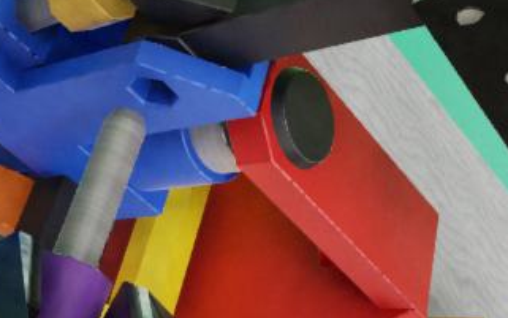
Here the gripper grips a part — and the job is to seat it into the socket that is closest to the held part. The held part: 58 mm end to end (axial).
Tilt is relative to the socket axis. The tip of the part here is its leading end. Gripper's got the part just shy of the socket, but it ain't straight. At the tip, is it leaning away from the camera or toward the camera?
Toward

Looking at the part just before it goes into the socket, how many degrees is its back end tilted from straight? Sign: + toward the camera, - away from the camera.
-6°

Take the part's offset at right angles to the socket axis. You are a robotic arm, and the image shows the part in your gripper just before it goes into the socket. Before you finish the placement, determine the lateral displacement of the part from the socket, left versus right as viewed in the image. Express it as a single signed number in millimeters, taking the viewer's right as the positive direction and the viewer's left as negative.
-3 mm

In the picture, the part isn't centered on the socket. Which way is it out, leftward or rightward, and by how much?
Leftward, 3 mm

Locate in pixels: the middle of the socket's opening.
[152, 92]

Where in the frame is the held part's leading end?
[129, 115]

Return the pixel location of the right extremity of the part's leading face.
[147, 122]

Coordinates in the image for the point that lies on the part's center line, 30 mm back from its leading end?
[71, 266]

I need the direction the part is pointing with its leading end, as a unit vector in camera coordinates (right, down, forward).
[0.34, -0.82, 0.46]

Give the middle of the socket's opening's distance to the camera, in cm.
17.2 cm

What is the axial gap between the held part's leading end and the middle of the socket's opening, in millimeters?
7 mm

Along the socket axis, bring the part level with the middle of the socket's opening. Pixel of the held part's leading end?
[140, 86]

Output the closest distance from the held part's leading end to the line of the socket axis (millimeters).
3 mm

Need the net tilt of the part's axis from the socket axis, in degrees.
6°
